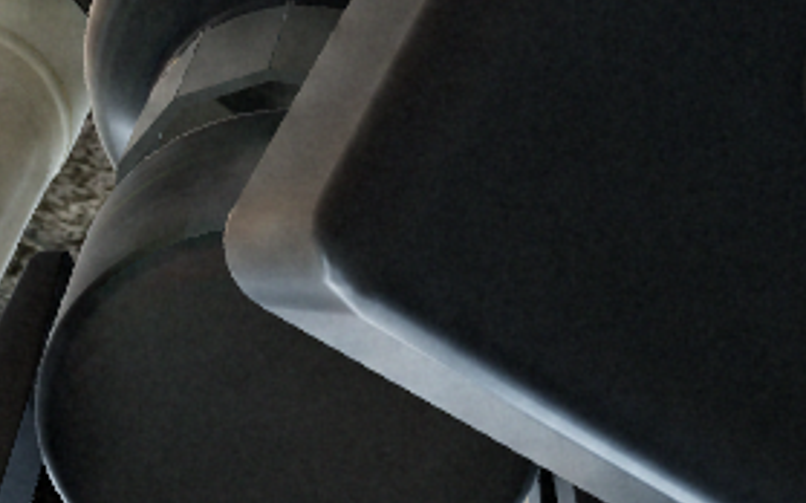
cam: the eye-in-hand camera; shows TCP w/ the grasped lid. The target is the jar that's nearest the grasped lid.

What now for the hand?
Tilt the grasped lid's tail end 3.2 degrees left, pivoting on its leading end. Move the grasped lid 2.3 mm left and 1.5 mm closer to the camera. Then push it straight on.
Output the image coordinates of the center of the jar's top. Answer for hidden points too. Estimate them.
(296, 237)
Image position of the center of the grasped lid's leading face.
(306, 301)
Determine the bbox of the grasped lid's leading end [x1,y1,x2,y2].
[80, 102, 529, 469]
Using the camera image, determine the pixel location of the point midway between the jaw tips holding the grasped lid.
(306, 266)
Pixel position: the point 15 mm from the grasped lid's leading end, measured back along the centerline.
(299, 399)
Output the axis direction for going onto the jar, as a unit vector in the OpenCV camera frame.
[0.03, -0.47, 0.88]
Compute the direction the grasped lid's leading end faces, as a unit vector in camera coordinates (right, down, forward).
[-0.03, -0.46, 0.89]
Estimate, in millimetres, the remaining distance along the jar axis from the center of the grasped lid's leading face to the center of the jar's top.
8.7 mm
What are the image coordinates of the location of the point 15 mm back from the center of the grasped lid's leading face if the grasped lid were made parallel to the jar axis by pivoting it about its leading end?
(290, 401)
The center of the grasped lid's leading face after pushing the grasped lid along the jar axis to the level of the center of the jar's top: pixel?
(315, 251)
